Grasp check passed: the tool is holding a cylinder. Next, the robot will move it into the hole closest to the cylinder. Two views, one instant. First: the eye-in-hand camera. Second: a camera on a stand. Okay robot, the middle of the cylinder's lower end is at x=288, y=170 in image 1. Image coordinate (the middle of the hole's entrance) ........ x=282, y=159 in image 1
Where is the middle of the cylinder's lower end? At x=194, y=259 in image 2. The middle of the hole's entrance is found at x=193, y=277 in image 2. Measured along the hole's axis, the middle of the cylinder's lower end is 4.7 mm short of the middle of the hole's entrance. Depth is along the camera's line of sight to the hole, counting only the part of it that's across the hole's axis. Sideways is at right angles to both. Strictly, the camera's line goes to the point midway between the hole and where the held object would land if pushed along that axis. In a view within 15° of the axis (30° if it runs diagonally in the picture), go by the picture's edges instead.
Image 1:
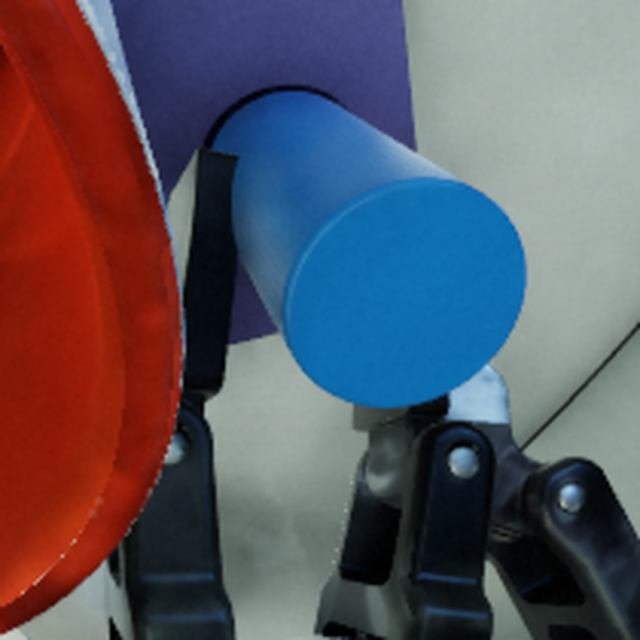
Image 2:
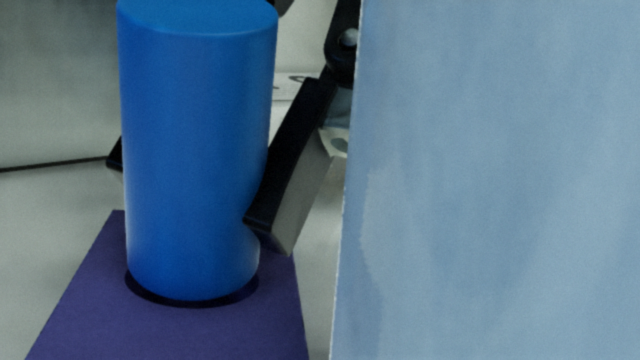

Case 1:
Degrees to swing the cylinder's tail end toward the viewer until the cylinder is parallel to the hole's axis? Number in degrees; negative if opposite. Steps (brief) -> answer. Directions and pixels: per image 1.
Leading end at x=288, y=170
50 mm back along its center line: x=383, y=274
If it were straight, that would be at x=391, y=354
The difference has a component of 65.3 px toward the viewer
At about 5.39 px/mm, that's 65.3 / 5.39 = 12.1 mm
Its tail end leans asin(12.1 / 50) = 14° that way, so its leading end points away from the viewer
Final answer: -14
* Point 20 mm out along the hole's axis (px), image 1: x=313, y=217
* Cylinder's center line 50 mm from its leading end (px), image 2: x=199, y=52
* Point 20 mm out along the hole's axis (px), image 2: x=198, y=195
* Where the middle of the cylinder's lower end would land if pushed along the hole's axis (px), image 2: x=192, y=278
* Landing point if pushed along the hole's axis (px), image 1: x=282, y=158
